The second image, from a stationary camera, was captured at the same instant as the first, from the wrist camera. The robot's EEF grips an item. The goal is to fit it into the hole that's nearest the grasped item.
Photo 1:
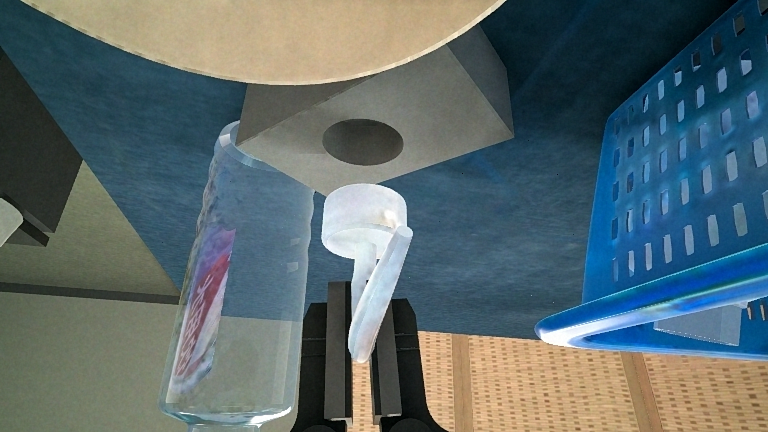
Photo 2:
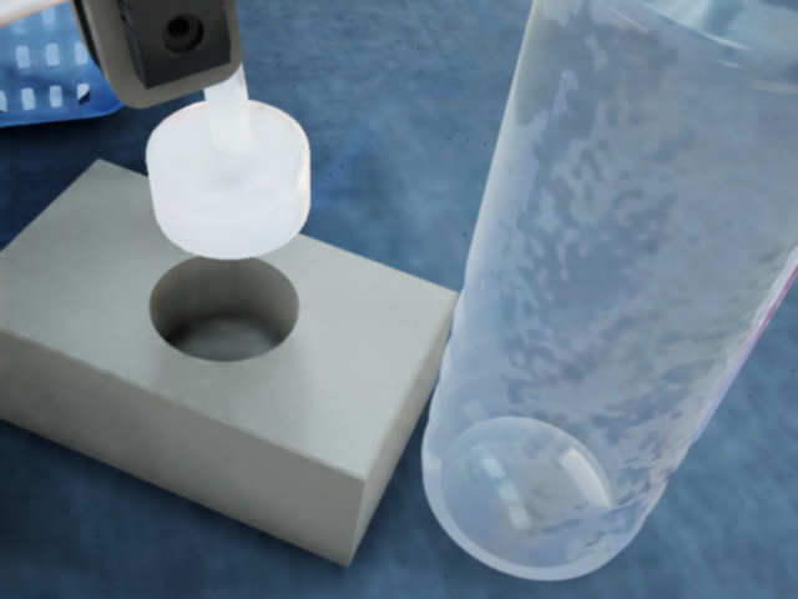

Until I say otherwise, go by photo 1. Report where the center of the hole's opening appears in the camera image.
x=362, y=144

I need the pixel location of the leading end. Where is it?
x=365, y=203

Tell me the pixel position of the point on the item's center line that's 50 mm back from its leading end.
x=362, y=338

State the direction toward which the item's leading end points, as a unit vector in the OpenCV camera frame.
[0.00, -0.88, 0.48]

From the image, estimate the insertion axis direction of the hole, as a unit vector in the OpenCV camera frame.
[0.03, -0.91, 0.41]

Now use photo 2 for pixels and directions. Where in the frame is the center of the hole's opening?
x=225, y=304

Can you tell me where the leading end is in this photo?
x=233, y=210

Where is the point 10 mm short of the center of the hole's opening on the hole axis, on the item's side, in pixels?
x=225, y=272

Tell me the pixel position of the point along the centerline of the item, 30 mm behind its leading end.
x=221, y=85

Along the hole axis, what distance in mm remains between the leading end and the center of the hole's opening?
24.8 mm

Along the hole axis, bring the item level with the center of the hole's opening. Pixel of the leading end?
x=232, y=294

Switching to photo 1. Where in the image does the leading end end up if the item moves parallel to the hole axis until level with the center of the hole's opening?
x=368, y=148

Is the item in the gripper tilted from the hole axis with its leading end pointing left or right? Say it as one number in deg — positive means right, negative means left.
-2

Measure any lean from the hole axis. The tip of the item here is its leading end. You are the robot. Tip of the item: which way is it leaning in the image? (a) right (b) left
b

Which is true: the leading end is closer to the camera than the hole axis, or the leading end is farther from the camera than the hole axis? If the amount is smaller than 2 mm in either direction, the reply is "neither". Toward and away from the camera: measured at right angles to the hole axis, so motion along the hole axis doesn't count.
Farther

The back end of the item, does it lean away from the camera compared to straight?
No
